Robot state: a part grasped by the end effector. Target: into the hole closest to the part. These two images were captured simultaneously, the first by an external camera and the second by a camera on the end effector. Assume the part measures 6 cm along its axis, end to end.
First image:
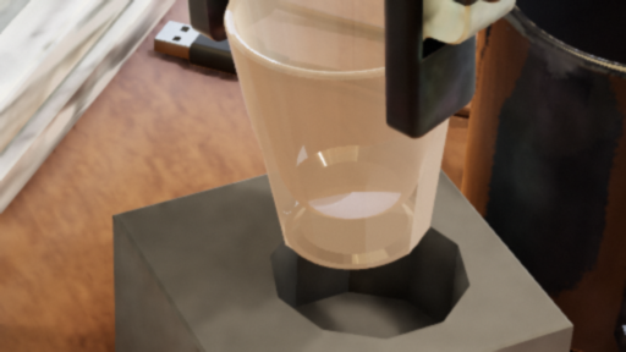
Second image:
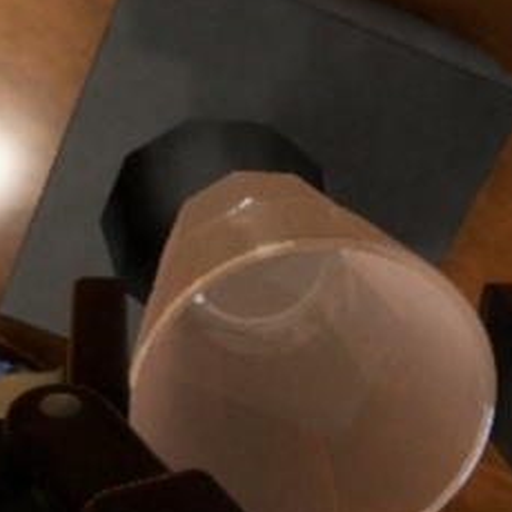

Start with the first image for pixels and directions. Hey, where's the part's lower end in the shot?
(354, 226)

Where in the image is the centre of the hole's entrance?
(369, 270)

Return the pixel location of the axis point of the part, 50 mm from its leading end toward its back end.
(347, 47)

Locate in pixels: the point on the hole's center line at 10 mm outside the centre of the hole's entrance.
(371, 238)

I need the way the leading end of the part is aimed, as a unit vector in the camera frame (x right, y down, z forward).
[0.04, 0.81, 0.58]

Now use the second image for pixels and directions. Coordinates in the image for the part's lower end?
(254, 254)

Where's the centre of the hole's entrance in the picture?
(219, 230)

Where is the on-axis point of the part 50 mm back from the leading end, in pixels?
(300, 379)

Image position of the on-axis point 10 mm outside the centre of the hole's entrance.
(219, 249)

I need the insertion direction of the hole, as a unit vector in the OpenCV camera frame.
[0.04, -0.37, 0.93]

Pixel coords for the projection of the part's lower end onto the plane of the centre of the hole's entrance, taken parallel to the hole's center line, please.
(253, 237)

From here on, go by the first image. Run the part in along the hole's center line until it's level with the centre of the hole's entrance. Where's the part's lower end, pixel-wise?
(352, 254)

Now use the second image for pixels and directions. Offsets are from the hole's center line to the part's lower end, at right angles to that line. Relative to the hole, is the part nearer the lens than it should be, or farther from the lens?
Farther

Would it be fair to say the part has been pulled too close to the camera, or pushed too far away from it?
pushed

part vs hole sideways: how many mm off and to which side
6.6 mm, right

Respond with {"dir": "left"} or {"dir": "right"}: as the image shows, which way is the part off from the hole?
{"dir": "right"}

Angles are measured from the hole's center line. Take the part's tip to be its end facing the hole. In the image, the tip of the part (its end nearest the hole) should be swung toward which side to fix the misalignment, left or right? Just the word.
right

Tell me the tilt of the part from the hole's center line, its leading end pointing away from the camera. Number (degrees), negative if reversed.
+0.5

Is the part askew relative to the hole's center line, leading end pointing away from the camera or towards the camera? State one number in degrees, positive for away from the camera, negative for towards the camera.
+0.5
